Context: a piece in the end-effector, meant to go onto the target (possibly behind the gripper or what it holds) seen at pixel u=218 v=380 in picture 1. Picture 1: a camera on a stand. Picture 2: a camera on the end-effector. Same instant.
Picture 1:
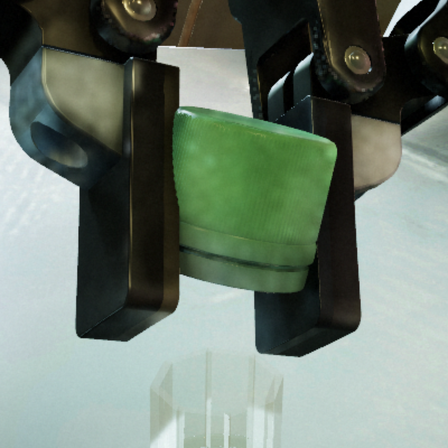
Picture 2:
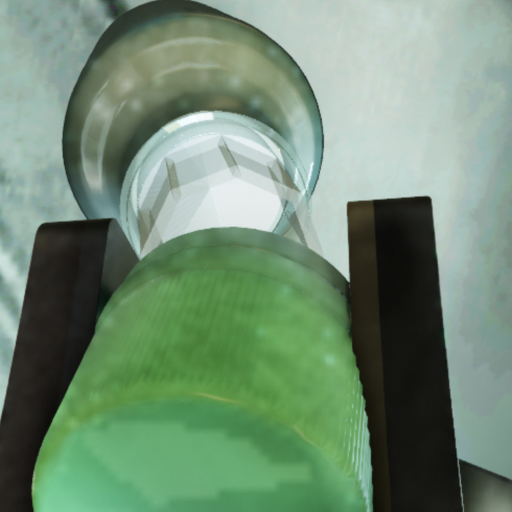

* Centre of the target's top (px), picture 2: [233, 256]
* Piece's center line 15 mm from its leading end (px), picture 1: [245, 174]
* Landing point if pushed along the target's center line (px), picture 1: [222, 369]
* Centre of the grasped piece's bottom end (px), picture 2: [241, 343]
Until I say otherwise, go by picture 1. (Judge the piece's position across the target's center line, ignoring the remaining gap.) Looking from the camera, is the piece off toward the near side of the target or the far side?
Far side
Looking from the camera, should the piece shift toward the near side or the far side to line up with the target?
Near side
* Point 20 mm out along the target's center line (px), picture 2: [257, 322]
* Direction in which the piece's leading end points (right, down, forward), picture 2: [0.17, -0.35, 0.92]
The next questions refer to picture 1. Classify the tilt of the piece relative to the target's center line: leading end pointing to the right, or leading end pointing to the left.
Left
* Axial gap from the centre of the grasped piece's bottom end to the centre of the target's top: 17.6 mm
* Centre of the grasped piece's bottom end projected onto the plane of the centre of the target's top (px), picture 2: [222, 281]
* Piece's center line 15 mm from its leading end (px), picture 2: [213, 455]
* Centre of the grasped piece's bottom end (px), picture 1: [223, 270]
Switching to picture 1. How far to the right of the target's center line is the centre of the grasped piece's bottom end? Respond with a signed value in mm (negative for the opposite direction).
0.6
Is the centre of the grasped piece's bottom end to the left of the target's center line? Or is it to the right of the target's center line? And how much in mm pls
Right, 0.6 mm
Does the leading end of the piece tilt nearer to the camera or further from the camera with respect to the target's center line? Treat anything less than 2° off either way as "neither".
Nearer
